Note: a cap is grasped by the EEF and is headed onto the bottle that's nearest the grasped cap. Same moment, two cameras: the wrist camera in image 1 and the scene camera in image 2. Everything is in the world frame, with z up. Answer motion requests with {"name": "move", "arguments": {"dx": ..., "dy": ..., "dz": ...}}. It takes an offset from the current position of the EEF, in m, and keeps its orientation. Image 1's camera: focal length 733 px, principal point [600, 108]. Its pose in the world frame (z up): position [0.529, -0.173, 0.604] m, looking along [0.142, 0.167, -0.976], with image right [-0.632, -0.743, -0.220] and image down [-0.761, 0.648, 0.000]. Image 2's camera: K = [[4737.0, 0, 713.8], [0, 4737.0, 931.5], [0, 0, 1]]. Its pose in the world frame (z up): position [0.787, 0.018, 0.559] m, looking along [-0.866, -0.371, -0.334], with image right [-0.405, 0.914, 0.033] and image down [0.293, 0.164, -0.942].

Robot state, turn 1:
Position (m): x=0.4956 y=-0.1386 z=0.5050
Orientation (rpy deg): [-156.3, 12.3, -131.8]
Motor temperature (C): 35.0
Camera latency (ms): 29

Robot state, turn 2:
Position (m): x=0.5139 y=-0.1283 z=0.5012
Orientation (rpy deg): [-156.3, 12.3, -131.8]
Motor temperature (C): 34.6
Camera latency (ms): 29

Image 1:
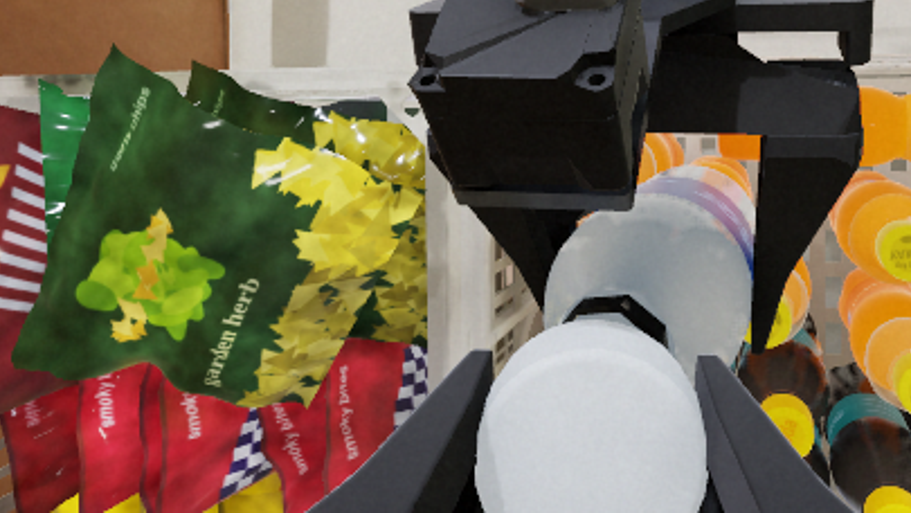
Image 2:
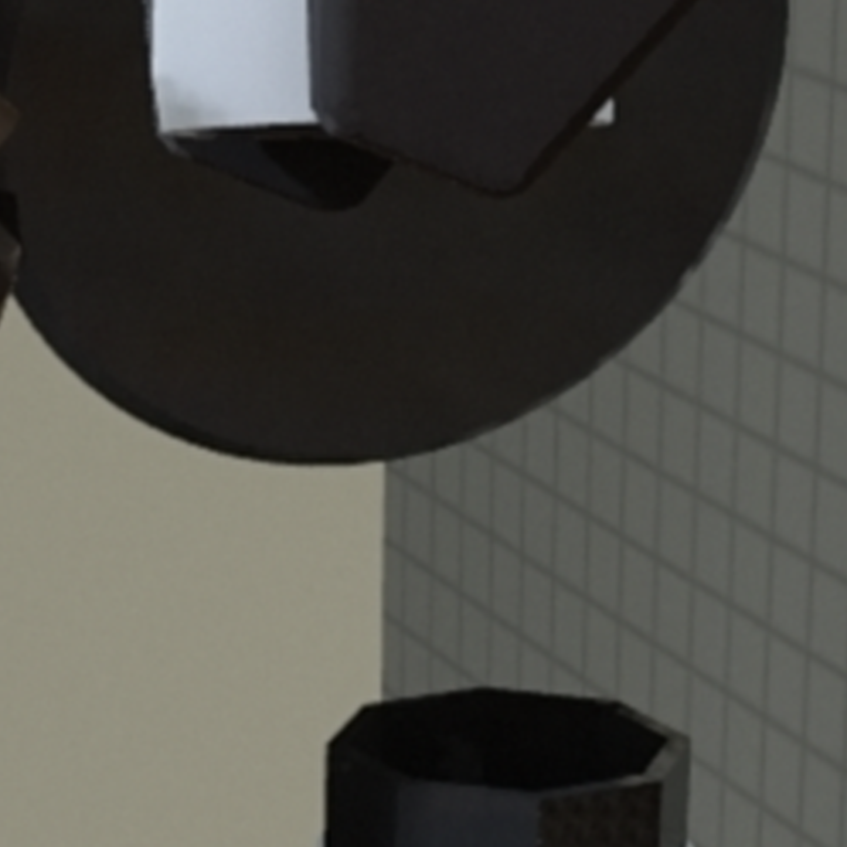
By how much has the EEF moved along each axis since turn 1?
x=0.0183 y=0.0103 z=-0.0038
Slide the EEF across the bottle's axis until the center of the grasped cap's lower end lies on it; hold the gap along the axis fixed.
{"name": "move", "arguments": {"dx": -0.0003, "dy": 0.0095, "dz": 0.0000}}
